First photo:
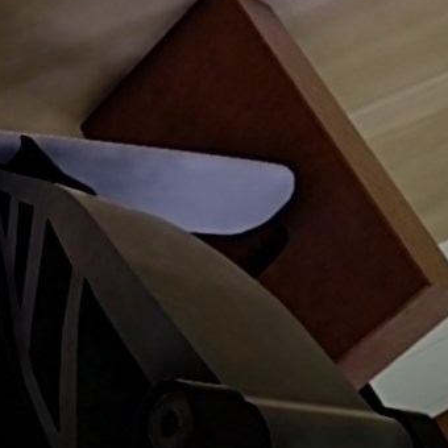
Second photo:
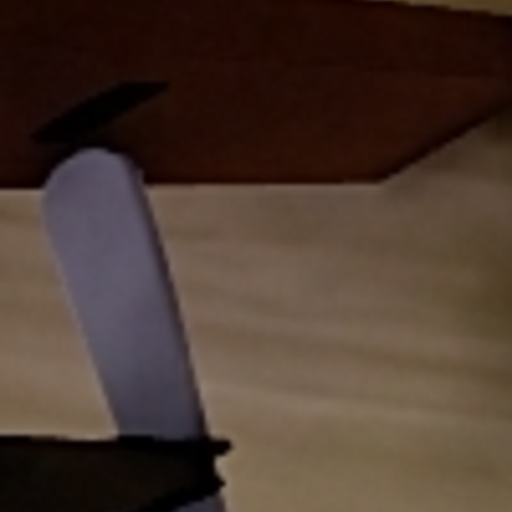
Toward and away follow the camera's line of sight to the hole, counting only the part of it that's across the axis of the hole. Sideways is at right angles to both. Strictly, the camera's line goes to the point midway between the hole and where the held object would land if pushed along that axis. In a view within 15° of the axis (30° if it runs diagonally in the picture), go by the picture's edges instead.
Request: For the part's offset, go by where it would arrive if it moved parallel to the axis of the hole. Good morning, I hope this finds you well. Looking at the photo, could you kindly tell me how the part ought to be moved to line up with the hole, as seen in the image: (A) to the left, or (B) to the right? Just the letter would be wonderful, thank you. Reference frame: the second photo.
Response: B
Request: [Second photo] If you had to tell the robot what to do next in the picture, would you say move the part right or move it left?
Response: I'd say move it right.
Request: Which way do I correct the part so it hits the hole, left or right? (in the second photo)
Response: right
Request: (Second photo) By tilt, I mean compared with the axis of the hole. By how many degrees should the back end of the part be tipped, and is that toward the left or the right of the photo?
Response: 5°, toward the right.
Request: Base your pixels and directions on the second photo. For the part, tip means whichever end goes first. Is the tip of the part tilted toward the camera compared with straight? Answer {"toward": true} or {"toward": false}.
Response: {"toward": false}
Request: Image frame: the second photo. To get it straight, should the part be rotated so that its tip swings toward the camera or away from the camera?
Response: Toward the camera
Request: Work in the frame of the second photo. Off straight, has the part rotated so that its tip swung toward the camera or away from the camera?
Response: Away from the camera
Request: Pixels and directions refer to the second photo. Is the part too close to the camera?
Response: No.
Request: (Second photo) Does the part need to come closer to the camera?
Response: Yes.
